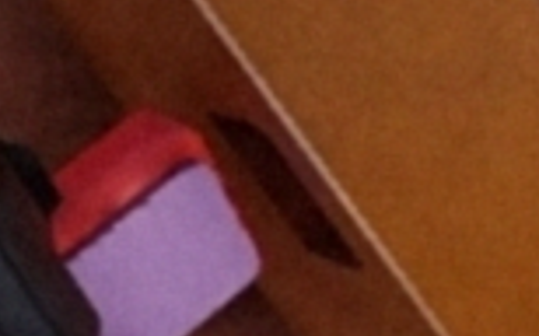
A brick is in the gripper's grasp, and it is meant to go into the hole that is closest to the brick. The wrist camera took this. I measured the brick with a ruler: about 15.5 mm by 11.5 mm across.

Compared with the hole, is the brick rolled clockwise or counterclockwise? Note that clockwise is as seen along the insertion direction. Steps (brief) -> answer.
Across its leading end, its midline runs from (175, 121) to (246, 251)
Matched to the hole, that would run from (165, 117) to (256, 255)
So it's rolled about 14° clockwise
So: clockwise
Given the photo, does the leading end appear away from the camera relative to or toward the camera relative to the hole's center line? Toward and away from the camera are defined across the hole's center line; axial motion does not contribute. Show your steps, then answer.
Leading end at (211, 187), hole at (285, 191)
Gap along the axis ≈ 3.6 mm
Pushed straight in, it lands at (242, 161)
Its miss has a component of 13.2 px away from the camera
Scale that way ≈ 2.53 px/mm
Offset = 13.2 / 2.53 = 5.2 mm
So: away
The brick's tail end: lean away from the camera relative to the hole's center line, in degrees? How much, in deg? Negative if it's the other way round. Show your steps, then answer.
Leading end at (211, 187)
10 mm back along its center line: (127, 256)
If it were straight, that would be at (128, 260)
The difference has a component of 1.5 px toward the camera
At about 1.71 px/mm, that's 1.5 / 1.71 = 0.9 mm
Its tail end leans asin(0.9 / 10) = 5° that way, so its leading end points away from the camera
So: -5
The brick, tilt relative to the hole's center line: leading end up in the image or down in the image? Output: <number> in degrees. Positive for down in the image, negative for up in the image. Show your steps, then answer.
Leading end at (211, 187)
10 mm back along its center line: (127, 256)
If it were straight, that would be at (128, 260)
The difference has a component of 3.7 px up in the image
At about 11.35 px/mm, that's 3.7 / 11.35 = 0.3 mm
Its tail end leans asin(0.3 / 10) = 2° that way, so its leading end points down in the image
So: 2
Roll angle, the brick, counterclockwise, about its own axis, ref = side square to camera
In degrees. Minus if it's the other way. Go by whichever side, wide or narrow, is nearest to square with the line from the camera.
-33
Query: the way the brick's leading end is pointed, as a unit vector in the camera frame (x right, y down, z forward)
[0.76, -0.61, 0.24]
